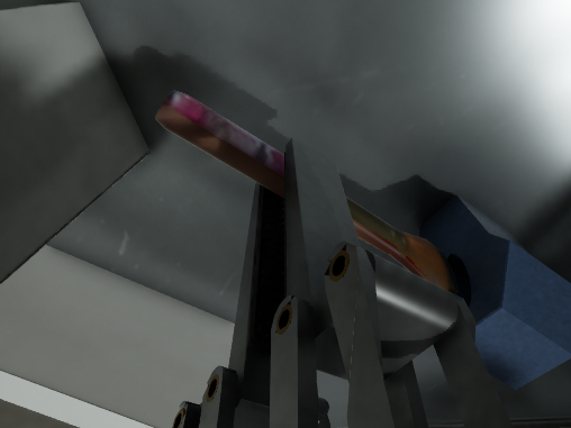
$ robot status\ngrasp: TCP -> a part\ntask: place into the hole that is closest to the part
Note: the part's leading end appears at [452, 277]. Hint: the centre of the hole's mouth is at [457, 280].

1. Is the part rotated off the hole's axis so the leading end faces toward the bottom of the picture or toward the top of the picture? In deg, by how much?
Up, 2°

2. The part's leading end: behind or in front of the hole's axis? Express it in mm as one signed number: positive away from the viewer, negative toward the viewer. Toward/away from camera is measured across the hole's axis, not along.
0.0

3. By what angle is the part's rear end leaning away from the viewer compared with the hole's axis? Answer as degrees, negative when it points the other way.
-5

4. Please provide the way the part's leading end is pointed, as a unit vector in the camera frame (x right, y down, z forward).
[0.81, 0.51, 0.28]

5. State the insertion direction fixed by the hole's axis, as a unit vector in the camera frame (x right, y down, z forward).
[0.81, 0.55, 0.19]

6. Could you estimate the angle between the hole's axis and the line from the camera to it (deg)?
54°

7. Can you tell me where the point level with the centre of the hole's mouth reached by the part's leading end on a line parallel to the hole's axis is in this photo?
[456, 280]

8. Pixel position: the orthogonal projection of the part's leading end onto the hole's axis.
[452, 276]

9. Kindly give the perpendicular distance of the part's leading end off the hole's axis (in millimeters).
0.4 mm
